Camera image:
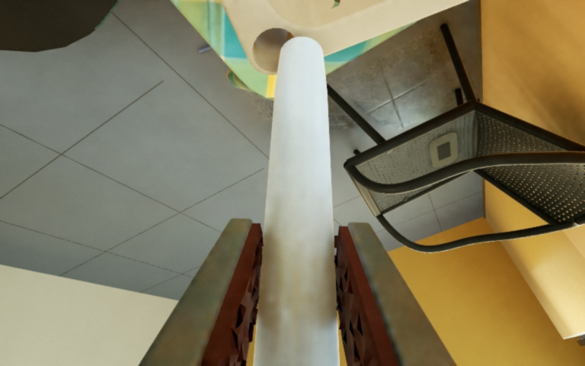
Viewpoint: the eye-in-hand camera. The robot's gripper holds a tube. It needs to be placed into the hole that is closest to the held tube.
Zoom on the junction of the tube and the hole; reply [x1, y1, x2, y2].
[180, 10, 390, 220]
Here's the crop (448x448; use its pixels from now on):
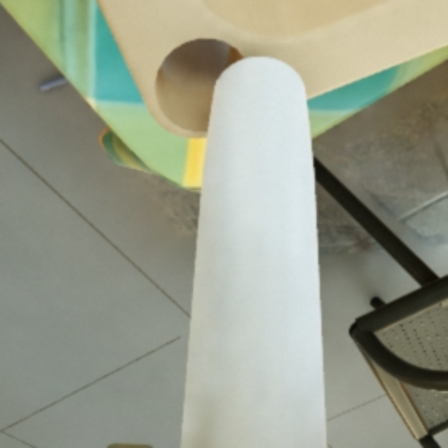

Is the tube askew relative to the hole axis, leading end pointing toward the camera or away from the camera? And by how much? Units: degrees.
Toward, 5.2°

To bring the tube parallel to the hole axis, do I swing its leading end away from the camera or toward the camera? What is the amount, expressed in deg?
Away, 5.2°

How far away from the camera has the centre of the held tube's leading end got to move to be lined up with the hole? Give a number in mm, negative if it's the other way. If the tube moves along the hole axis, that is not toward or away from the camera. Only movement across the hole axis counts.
-2

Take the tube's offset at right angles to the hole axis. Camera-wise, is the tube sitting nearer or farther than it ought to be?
farther

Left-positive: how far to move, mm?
8 mm

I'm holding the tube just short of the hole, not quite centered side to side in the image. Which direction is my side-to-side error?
Rightward.
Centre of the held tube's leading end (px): (259, 96)
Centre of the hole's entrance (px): (203, 87)
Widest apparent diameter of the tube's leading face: 92 px
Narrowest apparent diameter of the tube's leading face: 78 px
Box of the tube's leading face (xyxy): [213, 54, 305, 132]
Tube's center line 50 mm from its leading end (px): (254, 361)
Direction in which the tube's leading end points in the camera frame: [0.03, -0.88, 0.47]
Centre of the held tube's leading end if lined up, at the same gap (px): (207, 100)
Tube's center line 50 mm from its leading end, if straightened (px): (341, 322)
